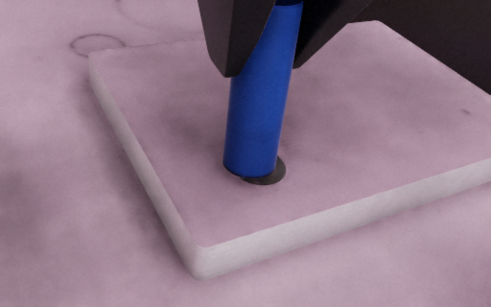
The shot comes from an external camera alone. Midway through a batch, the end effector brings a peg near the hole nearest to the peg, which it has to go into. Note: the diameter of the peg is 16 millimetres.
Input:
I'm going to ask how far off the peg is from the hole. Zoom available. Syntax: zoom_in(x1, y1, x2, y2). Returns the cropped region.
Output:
zoom_in(140, 10, 400, 270)
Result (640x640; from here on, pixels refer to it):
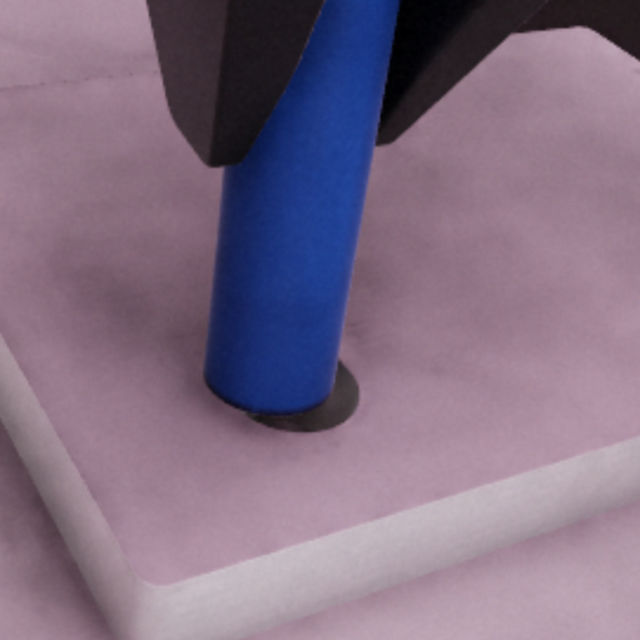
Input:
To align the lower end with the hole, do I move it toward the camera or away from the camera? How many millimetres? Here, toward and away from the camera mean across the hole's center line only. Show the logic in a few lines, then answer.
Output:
Lower end at [268, 380], hole at [291, 384]
Gap along the axis ≈ 2.2 mm
Pushed straight in, it lands at [265, 393]
Its miss has a component of 14.7 px toward the camera
Scale that way ≈ 5.17 px/mm
Offset = 14.7 / 5.17 = 2.8 mm
So: Away, 2.8 mm
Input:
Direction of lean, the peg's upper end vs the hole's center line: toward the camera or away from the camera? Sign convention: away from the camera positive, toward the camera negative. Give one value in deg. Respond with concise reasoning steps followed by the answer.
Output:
Lower end at [268, 380]
30 mm back along its center line: [298, 153]
If it were straight, that would be at [309, 167]
The difference has a component of 12.4 px away from the camera
At about 4.59 px/mm, that's 12.4 / 4.59 = 2.7 mm
Its upper end leans asin(2.7 / 30) = 5° that way, so its lower end points toward the camera
So: 5
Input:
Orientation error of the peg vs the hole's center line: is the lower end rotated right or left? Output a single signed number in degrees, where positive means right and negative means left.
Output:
3
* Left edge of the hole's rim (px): [223, 370]
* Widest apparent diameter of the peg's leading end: 131 px
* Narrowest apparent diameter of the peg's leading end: 73 px
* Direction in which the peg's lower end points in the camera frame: [-0.11, 0.83, 0.55]
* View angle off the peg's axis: 56°
